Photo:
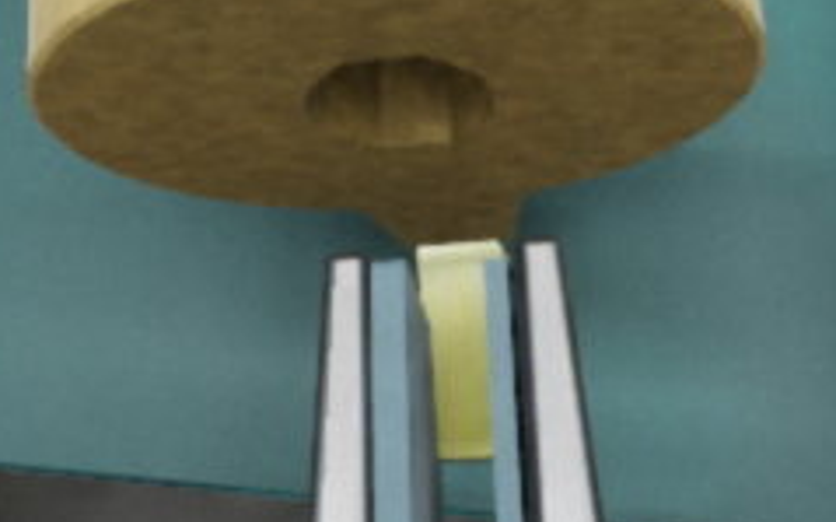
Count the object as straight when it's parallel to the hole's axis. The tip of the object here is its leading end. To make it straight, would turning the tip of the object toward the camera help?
No
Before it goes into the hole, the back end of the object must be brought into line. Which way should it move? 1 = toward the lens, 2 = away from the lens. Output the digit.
1
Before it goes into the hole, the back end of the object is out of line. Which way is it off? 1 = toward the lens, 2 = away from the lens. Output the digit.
2
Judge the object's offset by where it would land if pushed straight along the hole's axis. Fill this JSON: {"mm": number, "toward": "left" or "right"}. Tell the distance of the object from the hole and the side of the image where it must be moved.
{"mm": 6.2, "toward": "left"}
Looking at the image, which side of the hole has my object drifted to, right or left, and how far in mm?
Right, 6.2 mm
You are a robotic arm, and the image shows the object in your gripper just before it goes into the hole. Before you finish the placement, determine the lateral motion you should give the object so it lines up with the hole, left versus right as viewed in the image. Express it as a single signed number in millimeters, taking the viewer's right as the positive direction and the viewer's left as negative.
-6.2 mm
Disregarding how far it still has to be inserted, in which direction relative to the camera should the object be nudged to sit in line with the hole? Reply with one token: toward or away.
toward
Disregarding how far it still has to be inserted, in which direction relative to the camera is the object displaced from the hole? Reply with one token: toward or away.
away
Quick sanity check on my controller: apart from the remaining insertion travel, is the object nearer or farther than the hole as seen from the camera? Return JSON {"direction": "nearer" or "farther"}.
{"direction": "farther"}
